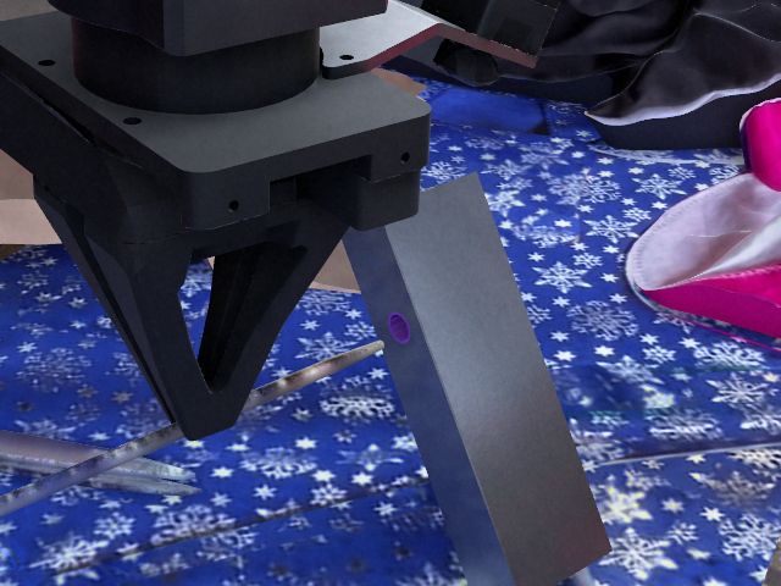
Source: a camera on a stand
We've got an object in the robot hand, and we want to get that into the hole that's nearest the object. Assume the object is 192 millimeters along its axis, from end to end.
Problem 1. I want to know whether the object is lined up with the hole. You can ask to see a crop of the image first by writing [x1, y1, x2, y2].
[280, 260, 460, 440]
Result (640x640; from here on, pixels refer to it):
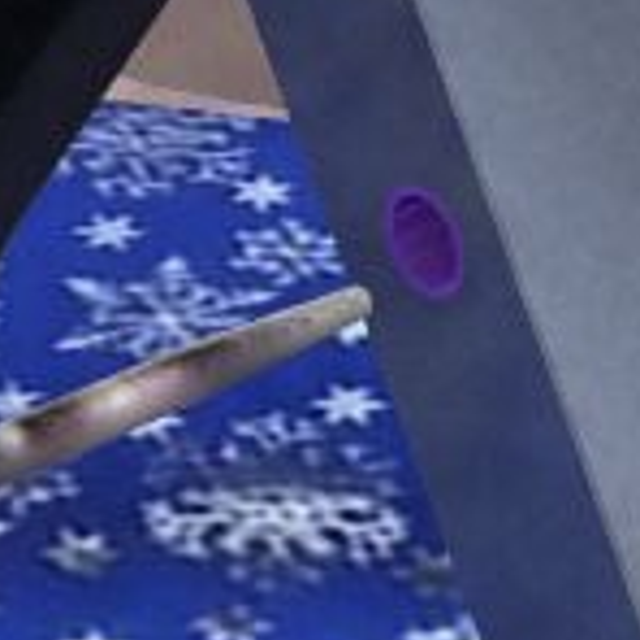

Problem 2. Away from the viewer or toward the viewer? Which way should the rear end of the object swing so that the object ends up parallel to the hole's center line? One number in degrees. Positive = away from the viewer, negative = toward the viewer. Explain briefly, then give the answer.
If it were straight, the object would be seen about 56° from end-on
It's seen about 60° from end-on
Its rear end leans 60 - 56 = 4° away from the viewer, so its leading end points toward the viewer
Answer: -4

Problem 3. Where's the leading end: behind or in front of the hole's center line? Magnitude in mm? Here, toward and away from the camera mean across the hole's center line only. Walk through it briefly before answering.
Leading end at (367, 298), hole at (424, 241)
Gap along the axis ≈ 8.3 mm
Pushed straight in, it lands at (446, 263)
Its miss has a component of 11.4 px toward the viewer
Scale that way ≈ 7.07 px/mm
Offset = 11.4 / 7.07 = 1.6 mm
Answer: 1.6 mm in front
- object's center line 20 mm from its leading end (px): (164, 386)
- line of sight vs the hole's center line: 55°
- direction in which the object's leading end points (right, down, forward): [0.79, -0.32, 0.52]
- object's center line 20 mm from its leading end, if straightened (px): (172, 384)
